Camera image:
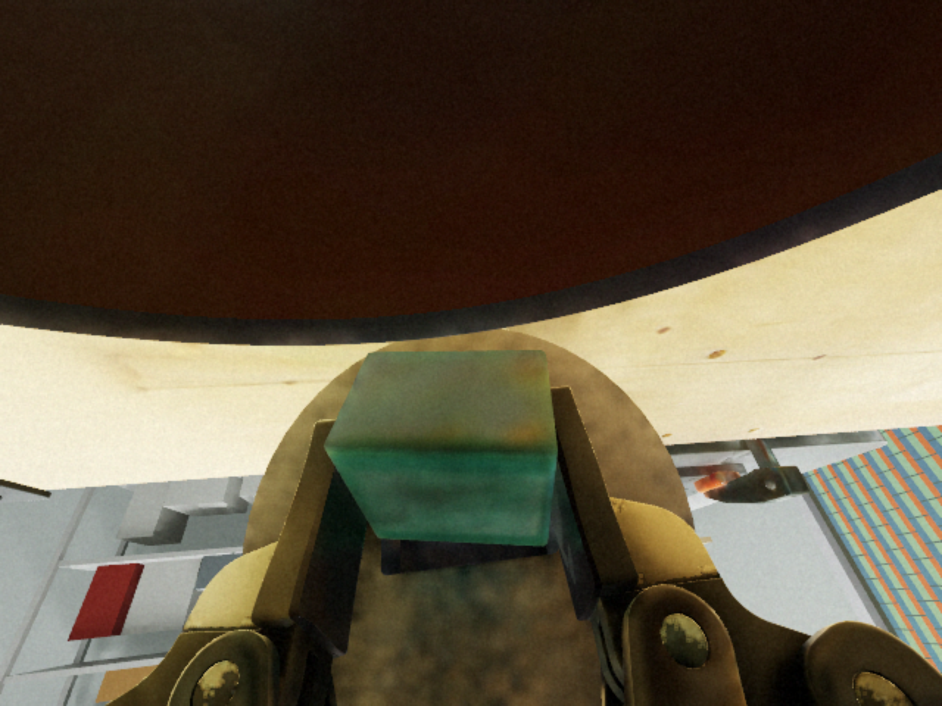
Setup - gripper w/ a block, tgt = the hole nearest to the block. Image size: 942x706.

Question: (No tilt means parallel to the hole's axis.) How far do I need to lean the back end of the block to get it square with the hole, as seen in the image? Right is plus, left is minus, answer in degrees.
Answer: 2°
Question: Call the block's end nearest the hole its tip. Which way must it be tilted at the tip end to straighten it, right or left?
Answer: left
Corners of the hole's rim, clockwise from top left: x=383, y=454, x=535, y=435, x=560, y=553, x=380, y=576
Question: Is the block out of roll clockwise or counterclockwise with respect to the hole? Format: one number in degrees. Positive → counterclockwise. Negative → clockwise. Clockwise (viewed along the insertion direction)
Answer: -10
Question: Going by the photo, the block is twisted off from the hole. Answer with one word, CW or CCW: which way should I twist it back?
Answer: CCW
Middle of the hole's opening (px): x=464, y=499
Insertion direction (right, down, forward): [0.05, 0.55, 0.84]
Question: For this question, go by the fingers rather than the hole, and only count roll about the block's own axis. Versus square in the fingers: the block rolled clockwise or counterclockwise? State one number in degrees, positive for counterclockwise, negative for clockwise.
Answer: -9
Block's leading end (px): x=464, y=492
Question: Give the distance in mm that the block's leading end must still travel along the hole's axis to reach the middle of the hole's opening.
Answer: Can't tell exactly when looking along the axis: about 0 to 7 mm. A side view would settle it.
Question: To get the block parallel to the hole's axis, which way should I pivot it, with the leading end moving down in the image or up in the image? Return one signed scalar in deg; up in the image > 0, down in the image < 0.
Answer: 17
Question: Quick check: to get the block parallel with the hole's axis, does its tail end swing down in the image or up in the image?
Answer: Down
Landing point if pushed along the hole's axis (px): x=466, y=496
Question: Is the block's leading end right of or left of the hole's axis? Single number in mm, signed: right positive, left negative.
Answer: 0.3
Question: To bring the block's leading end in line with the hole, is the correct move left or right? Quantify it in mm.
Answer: Left, 0.3 mm
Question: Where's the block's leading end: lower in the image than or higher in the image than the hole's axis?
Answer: Higher
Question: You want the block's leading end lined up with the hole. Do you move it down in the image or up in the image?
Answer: Down
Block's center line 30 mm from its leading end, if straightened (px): x=454, y=455
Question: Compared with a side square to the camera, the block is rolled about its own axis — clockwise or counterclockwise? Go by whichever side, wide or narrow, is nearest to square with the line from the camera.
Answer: Clockwise
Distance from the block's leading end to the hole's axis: 1.0 mm
